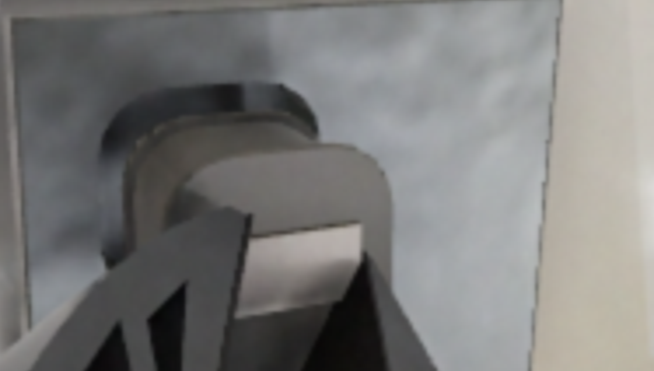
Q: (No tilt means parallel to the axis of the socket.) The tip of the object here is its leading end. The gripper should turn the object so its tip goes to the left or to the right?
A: So the tip goes to the right.
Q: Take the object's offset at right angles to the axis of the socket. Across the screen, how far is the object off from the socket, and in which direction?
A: 1.1 mm to the left
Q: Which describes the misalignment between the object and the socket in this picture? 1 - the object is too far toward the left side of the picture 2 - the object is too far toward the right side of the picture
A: 1
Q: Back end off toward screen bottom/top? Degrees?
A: Toward screen top, 4°
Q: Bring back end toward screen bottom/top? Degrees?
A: Toward screen bottom, 4°
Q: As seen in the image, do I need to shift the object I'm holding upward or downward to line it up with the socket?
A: downward
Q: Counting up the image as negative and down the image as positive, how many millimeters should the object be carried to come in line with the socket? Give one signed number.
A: +1.1 mm
